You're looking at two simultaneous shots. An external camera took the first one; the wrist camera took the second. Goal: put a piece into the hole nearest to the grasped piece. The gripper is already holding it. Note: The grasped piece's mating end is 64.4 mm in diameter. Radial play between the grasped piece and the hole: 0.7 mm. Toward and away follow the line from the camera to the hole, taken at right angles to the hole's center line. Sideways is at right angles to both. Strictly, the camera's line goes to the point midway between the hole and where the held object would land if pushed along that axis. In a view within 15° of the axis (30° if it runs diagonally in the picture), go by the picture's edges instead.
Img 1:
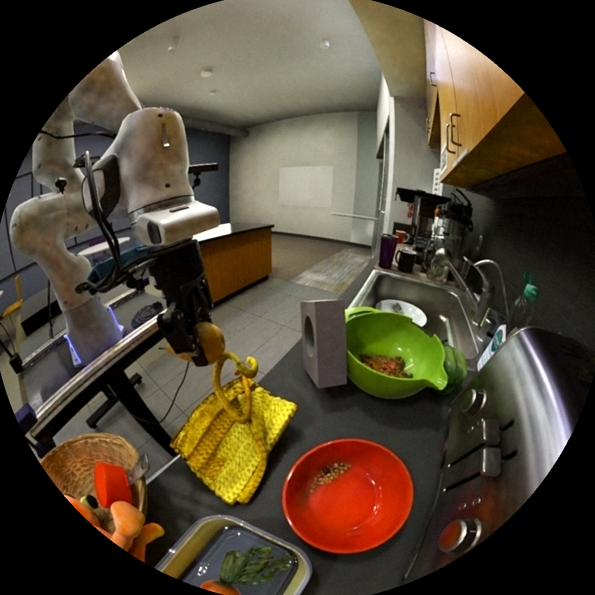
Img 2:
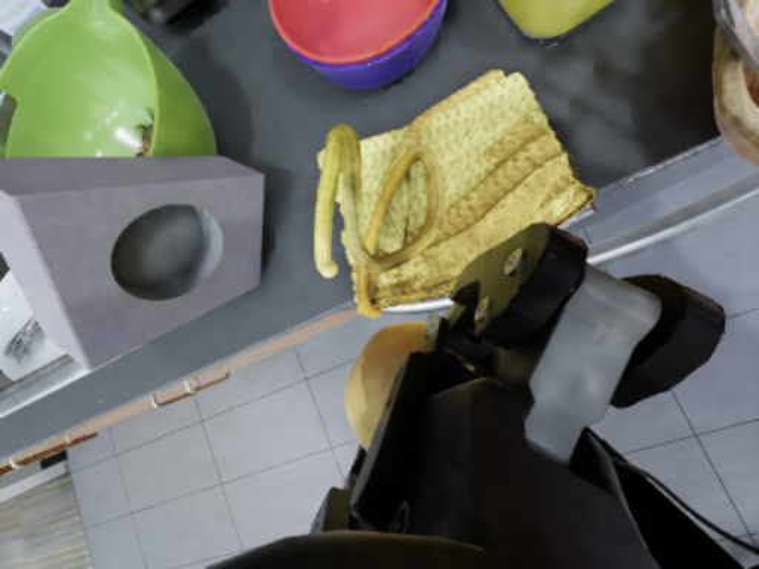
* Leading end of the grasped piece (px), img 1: [222, 341]
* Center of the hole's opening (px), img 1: [308, 336]
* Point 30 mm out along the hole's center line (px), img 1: [290, 338]
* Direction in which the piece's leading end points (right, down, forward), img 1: [0.98, -0.17, 0.09]
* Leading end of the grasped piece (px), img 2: [357, 360]
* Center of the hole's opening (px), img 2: [176, 254]
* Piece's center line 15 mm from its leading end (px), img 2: [383, 374]
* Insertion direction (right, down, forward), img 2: [-0.87, -0.43, 0.23]
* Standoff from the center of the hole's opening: 134 mm
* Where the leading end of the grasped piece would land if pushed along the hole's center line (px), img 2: [172, 252]
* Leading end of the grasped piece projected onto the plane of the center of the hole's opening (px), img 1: [309, 335]
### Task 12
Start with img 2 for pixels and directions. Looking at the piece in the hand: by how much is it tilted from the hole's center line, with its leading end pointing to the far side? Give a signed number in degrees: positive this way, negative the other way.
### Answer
-8
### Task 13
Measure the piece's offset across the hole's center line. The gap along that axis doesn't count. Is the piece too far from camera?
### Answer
No
